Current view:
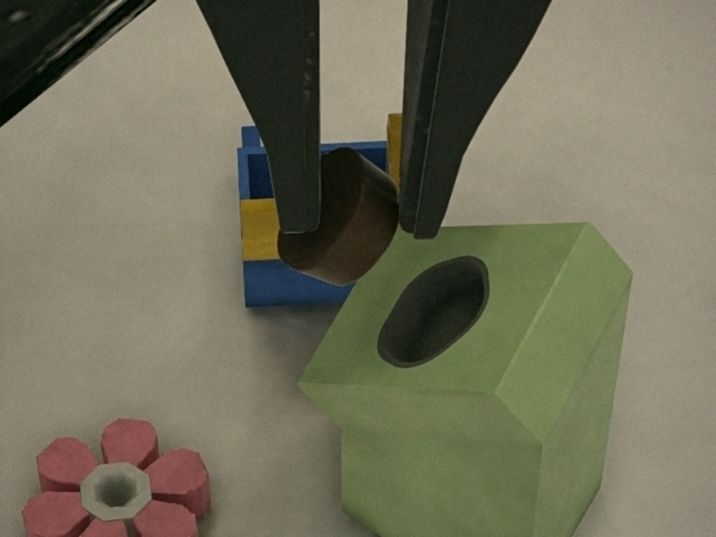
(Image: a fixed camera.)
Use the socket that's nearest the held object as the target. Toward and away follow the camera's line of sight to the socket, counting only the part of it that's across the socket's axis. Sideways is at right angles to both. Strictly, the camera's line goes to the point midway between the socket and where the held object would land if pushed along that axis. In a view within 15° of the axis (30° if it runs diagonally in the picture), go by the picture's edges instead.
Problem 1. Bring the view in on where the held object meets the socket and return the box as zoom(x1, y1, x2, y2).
zoom(170, 100, 480, 410)
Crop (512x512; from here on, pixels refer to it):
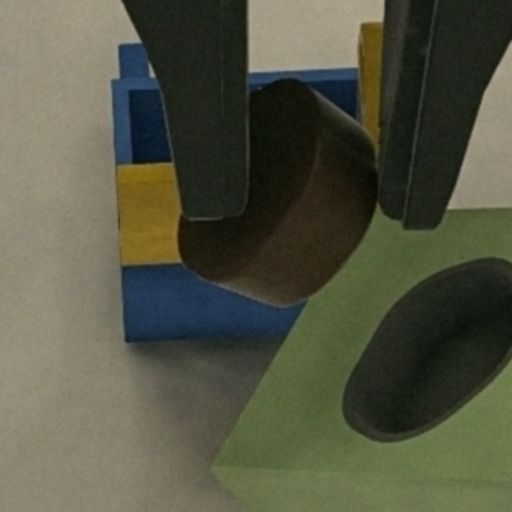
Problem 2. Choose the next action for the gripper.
Tilt the held object's tail end 15° right and 3° to the far side, pivoting on its leading end. Move the held object 1.4 mm left and 4.0 mm to the far side. Then push it straight in.
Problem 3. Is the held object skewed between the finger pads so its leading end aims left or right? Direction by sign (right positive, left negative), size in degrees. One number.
51
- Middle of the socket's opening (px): (436, 348)
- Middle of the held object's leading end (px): (338, 228)
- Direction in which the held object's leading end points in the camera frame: [0.75, 0.40, 0.53]
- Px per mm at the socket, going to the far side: 4.0
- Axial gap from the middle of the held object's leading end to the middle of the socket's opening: 26.7 mm
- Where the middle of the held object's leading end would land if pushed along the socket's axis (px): (454, 353)
